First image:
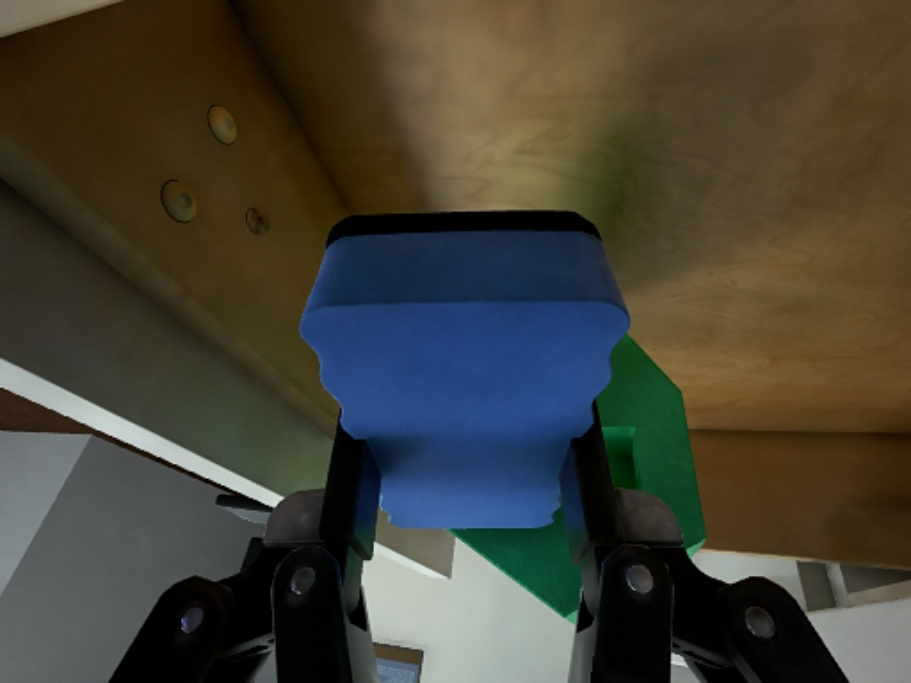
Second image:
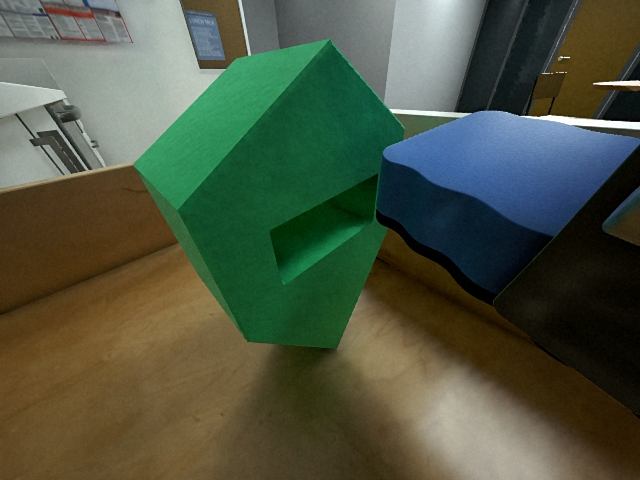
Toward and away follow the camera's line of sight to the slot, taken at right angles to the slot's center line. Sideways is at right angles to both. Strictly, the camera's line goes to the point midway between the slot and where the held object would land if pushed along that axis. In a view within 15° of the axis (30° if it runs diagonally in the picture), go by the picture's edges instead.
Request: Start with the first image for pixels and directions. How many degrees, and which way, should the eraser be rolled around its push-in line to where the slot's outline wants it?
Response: 6° clockwise.

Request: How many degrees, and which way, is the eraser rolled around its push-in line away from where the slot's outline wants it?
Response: 6° counterclockwise.

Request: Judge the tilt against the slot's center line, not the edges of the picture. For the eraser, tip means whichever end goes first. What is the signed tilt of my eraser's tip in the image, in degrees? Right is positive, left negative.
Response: -15°

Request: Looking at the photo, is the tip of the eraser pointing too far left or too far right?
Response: It's pointing too far left.

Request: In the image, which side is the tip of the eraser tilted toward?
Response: Left

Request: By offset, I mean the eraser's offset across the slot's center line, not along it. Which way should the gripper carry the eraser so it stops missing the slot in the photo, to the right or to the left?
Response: It should carry it to the right.

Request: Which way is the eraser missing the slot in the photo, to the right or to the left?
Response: It's missing it to the left.

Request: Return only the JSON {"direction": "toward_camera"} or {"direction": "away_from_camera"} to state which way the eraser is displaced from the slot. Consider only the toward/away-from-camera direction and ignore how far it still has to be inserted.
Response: {"direction": "toward_camera"}
